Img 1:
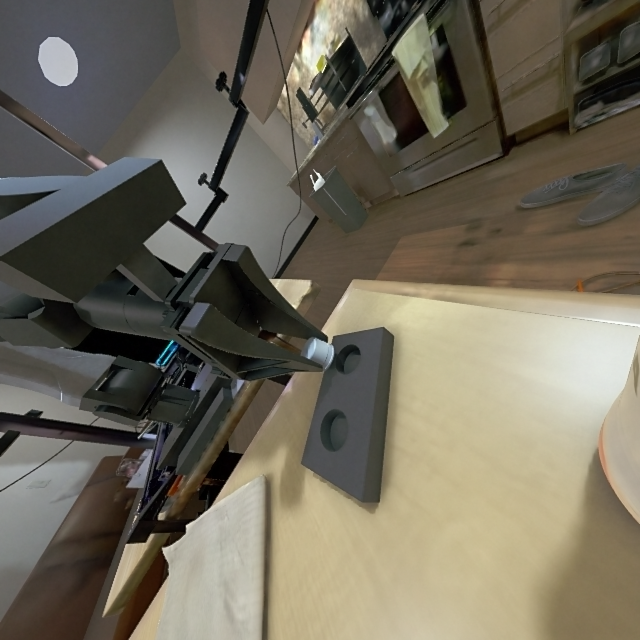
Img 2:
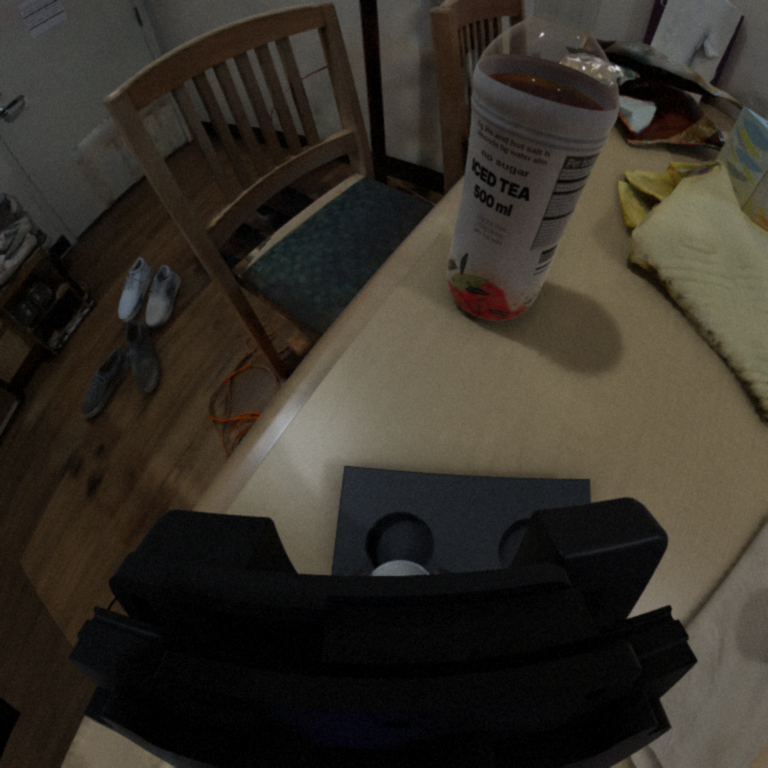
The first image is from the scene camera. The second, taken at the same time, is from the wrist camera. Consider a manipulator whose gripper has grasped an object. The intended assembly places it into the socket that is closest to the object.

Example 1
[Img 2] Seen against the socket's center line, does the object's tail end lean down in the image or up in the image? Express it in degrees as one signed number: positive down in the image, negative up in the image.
+11
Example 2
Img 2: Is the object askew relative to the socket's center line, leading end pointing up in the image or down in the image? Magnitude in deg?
Up, 11 deg
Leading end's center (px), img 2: [400, 592]
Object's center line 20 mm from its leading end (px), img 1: [309, 351]
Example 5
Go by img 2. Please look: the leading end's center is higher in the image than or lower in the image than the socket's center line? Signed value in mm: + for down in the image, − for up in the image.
+22.1
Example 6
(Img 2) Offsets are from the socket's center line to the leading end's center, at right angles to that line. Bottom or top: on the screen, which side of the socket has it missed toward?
bottom
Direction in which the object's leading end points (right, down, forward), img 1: [0.82, 0.42, 0.37]
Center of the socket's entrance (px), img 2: [399, 545]
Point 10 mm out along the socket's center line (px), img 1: [341, 355]
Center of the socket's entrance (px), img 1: [347, 358]
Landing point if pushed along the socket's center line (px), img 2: [400, 589]
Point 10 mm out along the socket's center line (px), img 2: [399, 545]
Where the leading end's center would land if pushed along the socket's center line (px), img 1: [332, 361]
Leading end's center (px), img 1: [325, 357]
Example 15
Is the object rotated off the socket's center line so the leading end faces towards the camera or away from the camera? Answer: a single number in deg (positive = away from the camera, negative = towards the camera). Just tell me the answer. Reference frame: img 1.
-9
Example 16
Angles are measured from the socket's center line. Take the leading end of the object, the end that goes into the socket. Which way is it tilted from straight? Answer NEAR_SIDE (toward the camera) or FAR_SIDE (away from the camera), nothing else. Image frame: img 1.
NEAR_SIDE
